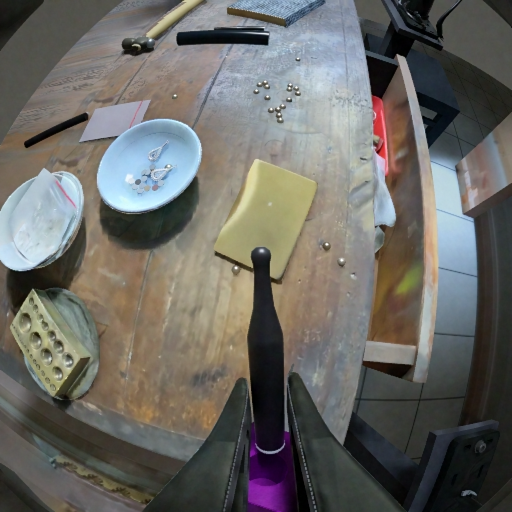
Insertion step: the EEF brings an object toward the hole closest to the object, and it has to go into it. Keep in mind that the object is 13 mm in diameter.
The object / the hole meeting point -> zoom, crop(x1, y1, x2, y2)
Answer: crop(180, 370, 320, 510)
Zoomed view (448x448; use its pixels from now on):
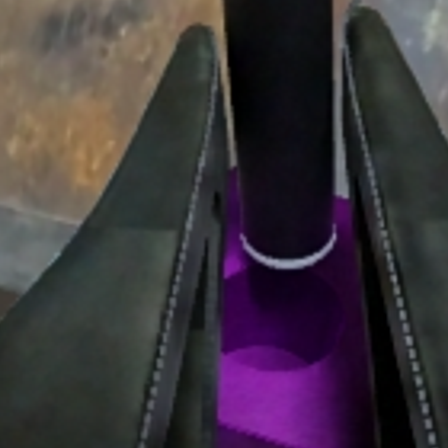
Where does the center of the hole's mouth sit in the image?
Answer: (275, 315)
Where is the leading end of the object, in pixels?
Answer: (289, 243)
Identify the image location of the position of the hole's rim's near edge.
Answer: (265, 371)
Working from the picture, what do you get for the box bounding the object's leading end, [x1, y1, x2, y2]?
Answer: [246, 214, 332, 274]
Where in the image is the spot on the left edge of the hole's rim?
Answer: (206, 305)
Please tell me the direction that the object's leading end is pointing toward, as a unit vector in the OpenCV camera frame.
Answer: [0.06, 0.99, 0.14]
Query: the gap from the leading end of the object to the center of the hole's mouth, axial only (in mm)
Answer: 4.7
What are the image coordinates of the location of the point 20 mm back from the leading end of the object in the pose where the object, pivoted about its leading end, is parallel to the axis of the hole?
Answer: (303, 157)
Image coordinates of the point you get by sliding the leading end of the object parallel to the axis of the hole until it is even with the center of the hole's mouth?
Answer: (286, 260)
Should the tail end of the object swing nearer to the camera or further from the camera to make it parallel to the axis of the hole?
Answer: nearer
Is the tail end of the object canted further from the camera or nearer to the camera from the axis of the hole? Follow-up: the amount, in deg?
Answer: 5 deg further
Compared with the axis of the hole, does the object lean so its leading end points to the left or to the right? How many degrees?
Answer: 7 deg right
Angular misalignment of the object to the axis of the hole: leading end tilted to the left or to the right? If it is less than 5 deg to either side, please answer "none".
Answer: right
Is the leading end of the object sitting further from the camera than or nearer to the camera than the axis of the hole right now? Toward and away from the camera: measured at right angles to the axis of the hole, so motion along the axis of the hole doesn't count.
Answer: further
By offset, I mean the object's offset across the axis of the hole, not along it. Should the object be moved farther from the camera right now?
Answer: No
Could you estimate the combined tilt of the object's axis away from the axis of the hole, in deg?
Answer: 8
